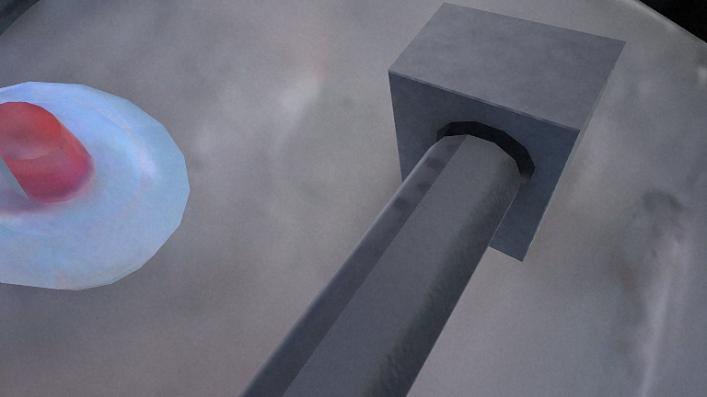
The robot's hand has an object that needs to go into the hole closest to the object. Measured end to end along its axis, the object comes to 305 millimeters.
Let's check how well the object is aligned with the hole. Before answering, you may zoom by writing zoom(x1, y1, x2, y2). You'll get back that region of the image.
zoom(280, 17, 660, 397)
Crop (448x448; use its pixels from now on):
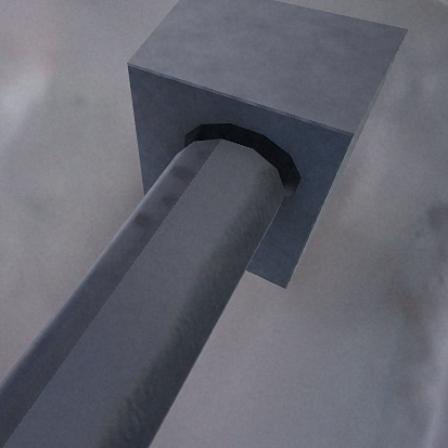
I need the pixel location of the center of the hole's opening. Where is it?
[238, 164]
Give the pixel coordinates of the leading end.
[226, 181]
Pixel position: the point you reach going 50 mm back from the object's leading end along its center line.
[157, 290]
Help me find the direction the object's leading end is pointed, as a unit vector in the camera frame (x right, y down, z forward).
[0.54, -0.65, 0.53]
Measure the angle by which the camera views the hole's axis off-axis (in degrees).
54°
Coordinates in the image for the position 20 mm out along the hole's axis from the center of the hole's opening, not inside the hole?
[210, 208]
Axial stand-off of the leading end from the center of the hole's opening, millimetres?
5.7 mm
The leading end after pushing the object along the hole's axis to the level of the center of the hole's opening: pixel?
[234, 169]
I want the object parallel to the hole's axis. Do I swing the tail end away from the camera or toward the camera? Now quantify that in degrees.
away, 11°
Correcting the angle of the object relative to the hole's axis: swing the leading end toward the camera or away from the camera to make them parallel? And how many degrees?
toward, 11°
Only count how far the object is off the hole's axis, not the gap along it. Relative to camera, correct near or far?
Near
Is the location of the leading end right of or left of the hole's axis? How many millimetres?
left, 0.2 mm
